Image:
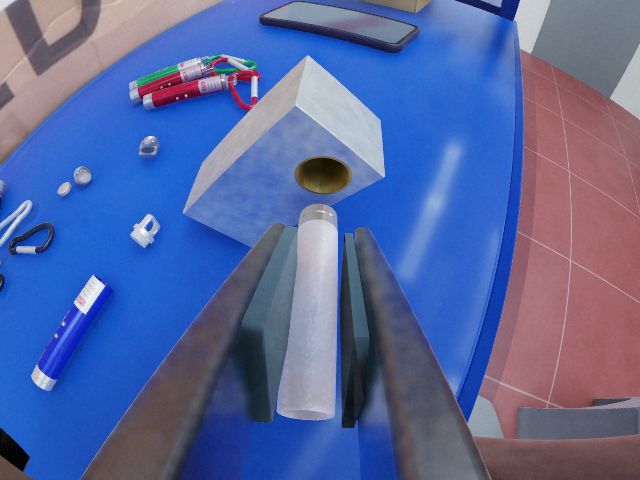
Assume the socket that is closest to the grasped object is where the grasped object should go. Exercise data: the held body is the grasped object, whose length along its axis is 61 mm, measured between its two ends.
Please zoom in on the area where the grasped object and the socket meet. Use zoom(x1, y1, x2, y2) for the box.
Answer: zoom(160, 120, 470, 430)
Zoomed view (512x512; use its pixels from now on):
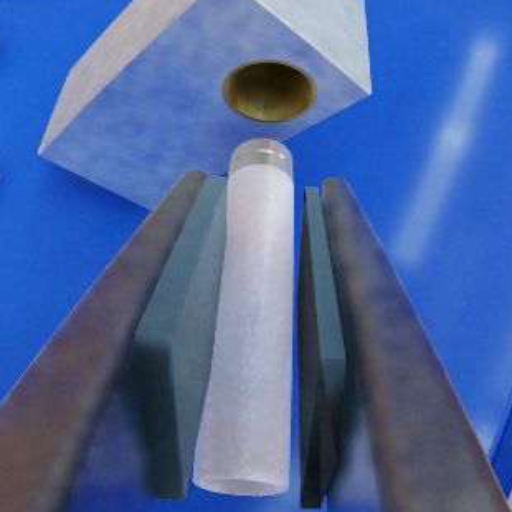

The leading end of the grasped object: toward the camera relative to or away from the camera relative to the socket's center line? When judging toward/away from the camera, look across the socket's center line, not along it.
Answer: Away

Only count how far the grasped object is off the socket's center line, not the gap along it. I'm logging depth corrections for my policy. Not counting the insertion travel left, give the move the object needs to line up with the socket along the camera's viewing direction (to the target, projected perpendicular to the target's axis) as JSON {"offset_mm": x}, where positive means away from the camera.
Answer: {"offset_mm": -10}

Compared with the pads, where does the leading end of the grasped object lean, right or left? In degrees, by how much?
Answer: 0.8° right

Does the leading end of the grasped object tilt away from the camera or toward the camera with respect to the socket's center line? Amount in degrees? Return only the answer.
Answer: 12.2° away

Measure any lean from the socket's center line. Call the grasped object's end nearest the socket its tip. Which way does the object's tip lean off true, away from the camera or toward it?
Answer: Away
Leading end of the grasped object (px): (262, 156)
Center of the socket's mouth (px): (269, 93)
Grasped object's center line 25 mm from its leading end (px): (251, 260)
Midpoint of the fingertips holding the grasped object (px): (262, 241)
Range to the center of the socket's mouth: 9.8 cm
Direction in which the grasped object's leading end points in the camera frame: [0.07, -0.73, 0.68]
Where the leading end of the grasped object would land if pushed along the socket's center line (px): (265, 126)
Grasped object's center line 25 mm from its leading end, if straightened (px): (250, 275)
